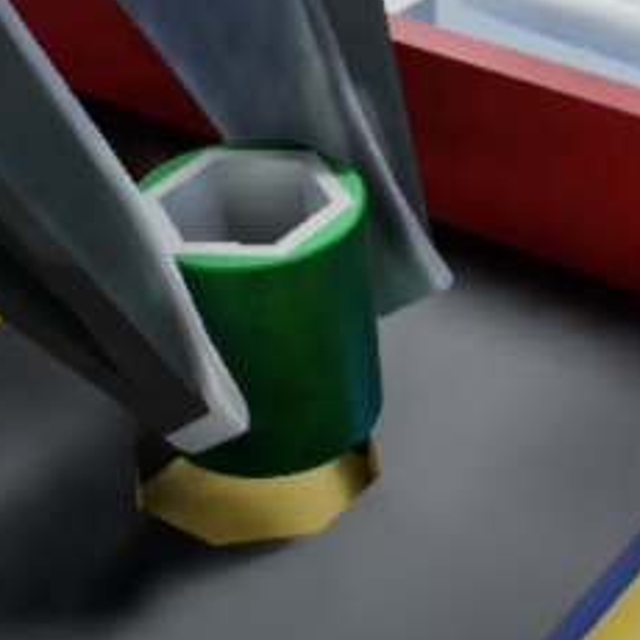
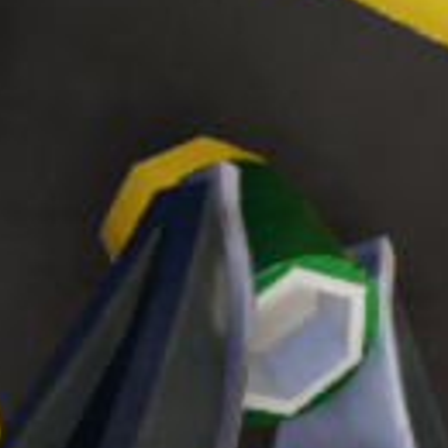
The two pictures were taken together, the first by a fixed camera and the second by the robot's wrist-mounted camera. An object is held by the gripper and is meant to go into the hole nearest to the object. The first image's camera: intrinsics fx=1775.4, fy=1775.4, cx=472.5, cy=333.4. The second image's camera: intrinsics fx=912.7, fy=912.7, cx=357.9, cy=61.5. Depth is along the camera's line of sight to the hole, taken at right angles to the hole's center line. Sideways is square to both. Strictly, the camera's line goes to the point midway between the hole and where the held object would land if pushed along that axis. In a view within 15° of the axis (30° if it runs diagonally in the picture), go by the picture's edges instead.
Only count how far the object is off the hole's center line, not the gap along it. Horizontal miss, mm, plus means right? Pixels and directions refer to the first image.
2.0 mm
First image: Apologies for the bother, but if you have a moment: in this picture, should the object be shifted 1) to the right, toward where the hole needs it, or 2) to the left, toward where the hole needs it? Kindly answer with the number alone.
2
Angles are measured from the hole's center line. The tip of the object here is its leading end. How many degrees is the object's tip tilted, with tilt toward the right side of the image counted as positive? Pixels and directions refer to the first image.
2°
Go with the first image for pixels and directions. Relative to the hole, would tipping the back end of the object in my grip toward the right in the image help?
Yes
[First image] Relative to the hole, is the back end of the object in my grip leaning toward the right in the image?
No
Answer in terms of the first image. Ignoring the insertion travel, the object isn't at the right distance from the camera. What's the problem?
It's too close to the camera.
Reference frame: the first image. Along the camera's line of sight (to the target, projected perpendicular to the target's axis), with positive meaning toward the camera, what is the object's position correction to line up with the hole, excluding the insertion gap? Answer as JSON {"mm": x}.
{"mm": -2.0}
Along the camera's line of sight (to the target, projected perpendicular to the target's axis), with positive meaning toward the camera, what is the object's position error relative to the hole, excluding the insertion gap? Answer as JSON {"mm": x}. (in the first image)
{"mm": 2.0}
